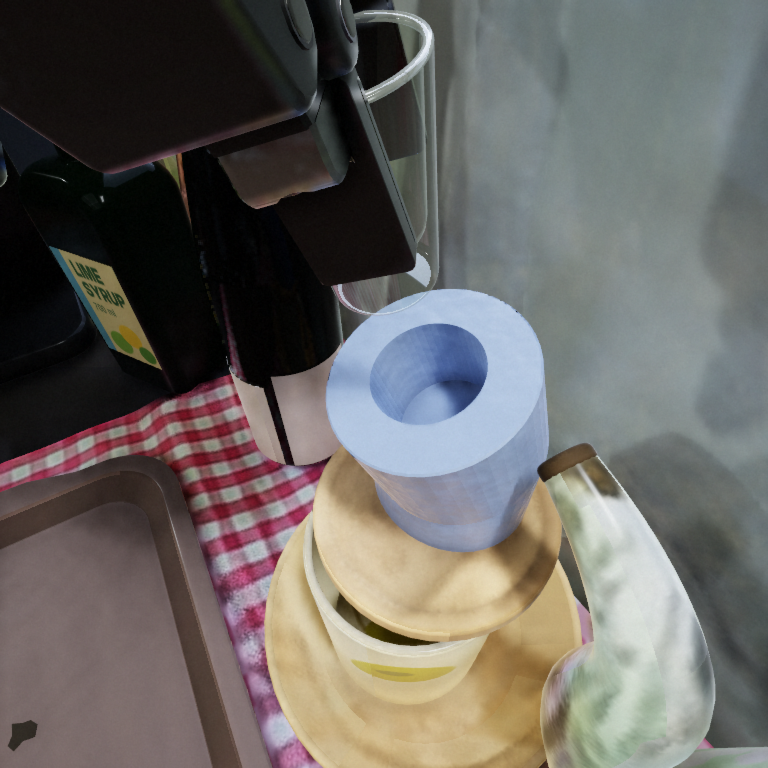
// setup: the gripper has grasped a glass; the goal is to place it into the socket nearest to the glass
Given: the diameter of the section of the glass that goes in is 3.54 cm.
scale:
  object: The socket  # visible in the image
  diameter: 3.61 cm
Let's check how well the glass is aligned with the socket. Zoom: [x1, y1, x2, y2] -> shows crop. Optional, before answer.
[260, 210, 600, 550]
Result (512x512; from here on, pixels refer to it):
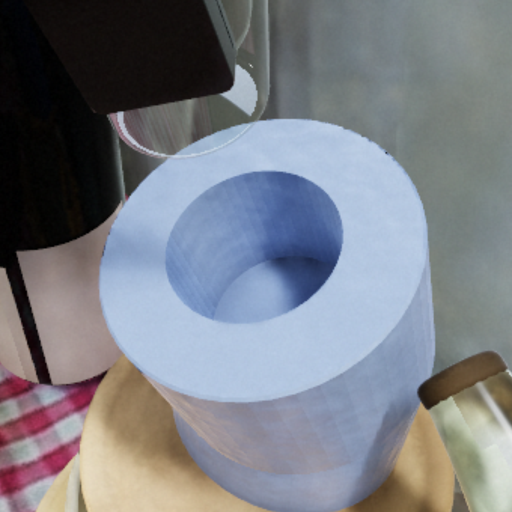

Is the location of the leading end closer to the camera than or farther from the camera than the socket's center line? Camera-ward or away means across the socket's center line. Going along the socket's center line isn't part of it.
farther

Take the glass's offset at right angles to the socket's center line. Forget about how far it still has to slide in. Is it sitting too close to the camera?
No

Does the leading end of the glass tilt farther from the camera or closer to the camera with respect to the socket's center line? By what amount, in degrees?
farther, 2°

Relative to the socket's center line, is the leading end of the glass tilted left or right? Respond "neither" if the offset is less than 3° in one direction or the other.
left
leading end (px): [190, 103]
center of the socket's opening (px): [250, 242]
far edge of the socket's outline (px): [223, 180]
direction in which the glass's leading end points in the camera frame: [0.20, 0.54, 0.82]
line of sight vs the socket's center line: 37°
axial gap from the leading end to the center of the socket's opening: 22.8 mm
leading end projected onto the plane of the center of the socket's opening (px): [223, 178]
